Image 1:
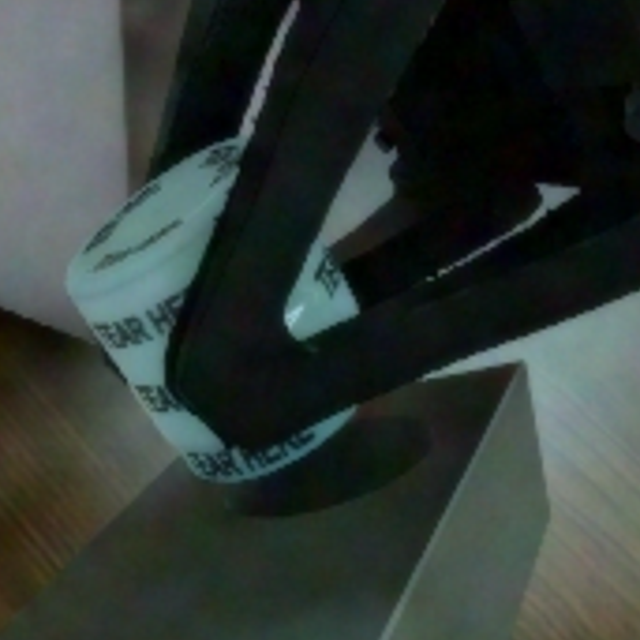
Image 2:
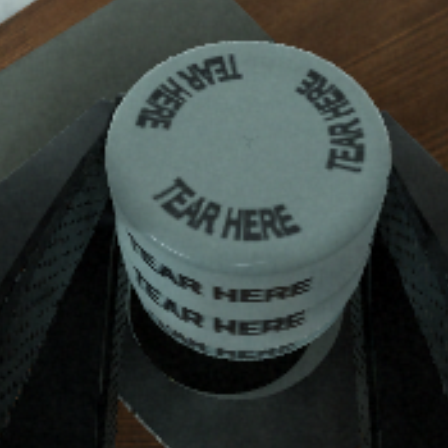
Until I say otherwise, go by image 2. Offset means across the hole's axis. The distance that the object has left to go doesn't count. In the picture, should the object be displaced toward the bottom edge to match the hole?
Yes

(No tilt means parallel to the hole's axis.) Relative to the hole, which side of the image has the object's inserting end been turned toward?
Right

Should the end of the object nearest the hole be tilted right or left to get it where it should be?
left

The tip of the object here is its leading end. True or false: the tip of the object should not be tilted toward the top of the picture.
False
